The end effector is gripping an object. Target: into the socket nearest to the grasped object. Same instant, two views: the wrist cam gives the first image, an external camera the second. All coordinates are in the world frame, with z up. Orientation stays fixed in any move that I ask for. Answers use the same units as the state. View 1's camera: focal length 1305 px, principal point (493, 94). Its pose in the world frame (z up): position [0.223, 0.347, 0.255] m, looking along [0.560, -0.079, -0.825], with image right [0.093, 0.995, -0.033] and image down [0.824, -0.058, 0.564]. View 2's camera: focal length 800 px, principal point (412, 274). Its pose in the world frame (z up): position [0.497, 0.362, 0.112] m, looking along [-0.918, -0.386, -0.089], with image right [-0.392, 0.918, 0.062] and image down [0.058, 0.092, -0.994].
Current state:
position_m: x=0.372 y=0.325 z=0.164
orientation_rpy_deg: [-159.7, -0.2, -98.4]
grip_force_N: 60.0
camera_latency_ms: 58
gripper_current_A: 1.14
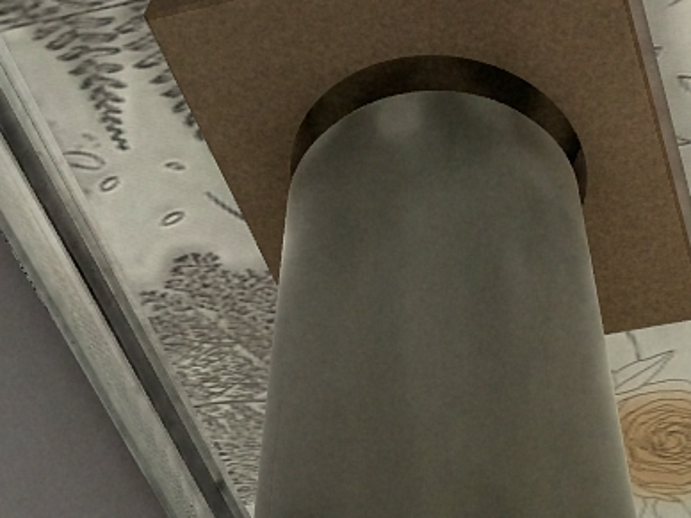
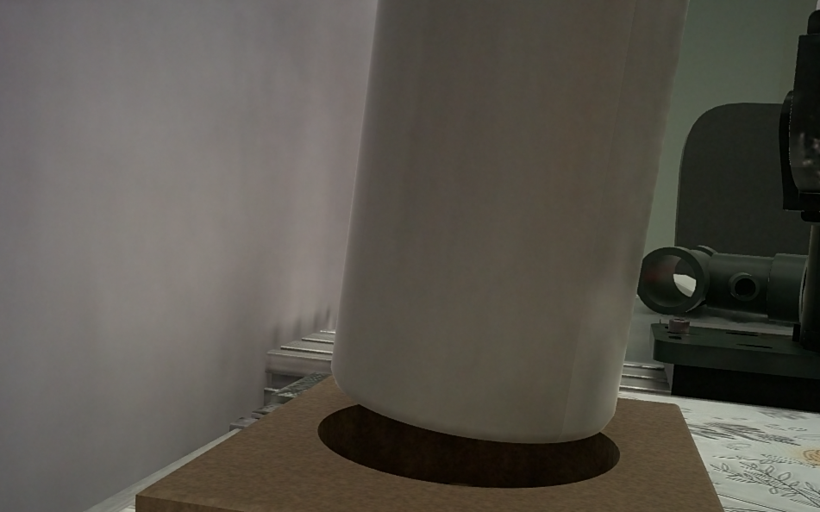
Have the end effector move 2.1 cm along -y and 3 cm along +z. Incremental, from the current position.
x=0.000 y=-0.021 z=0.030
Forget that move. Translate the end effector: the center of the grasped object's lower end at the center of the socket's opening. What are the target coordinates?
x=0.373 y=0.325 z=0.157
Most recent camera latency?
58 ms
